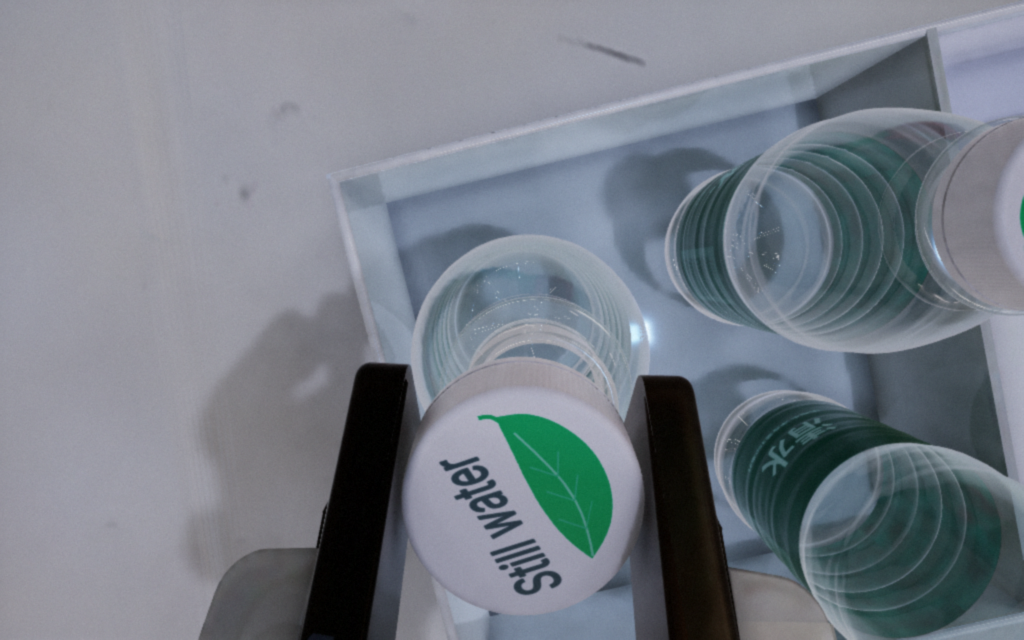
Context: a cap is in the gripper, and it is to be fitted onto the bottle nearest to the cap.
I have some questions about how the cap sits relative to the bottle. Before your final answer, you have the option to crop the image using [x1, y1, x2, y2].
[240, 180, 700, 640]
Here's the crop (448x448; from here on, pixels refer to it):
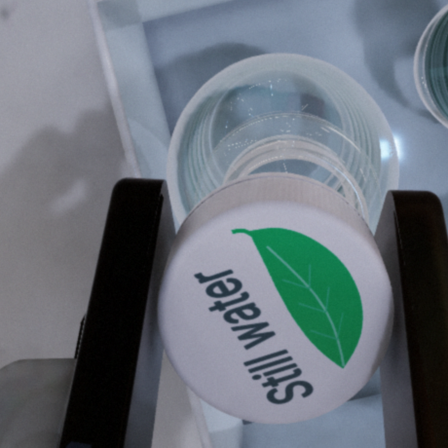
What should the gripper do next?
Swing the cap's back end 4.6° up in the image, pivoting on its leading end. Move the cap 2.7 mm right and 6.7 mm up in the image. Then slide it straight on.
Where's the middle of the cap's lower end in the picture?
[274, 274]
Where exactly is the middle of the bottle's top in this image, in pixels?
[290, 225]
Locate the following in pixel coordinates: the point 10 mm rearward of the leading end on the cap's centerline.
[275, 301]
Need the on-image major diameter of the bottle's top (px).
158
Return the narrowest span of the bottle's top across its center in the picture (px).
155
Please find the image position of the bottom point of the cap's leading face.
[273, 373]
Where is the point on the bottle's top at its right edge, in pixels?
[370, 225]
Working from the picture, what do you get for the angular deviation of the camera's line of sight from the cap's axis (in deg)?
21.4
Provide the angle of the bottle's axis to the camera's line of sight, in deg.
12.7
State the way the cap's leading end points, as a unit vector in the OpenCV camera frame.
[0.00, -0.16, 0.99]
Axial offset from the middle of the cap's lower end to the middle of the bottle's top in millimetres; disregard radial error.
Hard to tell from nearly end-on: probably 0 to 8 mm. A side view would settle it.
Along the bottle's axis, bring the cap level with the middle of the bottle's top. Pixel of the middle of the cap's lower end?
[273, 266]
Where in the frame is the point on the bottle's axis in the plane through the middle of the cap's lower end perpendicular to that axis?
[291, 232]
